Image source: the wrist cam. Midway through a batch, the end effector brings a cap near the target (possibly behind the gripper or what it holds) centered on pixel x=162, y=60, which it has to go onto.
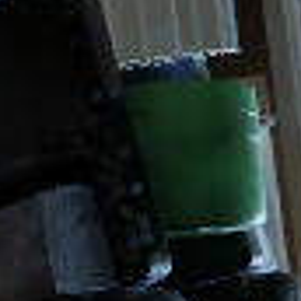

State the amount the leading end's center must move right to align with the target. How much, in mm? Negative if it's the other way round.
1.7
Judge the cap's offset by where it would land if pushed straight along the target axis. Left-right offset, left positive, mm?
1.7 mm
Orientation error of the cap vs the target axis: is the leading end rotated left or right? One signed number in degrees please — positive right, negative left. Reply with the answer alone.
2.0
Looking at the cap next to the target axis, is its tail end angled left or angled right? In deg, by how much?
Left, 2.0°
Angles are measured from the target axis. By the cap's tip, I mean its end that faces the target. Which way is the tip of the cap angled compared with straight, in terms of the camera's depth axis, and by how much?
Away from the camera, 12.0°
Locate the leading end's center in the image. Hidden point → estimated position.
(155, 102)
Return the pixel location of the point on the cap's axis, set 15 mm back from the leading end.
(166, 217)
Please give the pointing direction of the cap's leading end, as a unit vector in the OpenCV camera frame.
[-0.09, -0.98, 0.15]
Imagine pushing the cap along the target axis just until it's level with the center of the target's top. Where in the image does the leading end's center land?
(149, 62)
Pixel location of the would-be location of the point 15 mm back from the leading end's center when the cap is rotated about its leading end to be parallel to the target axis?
(170, 215)
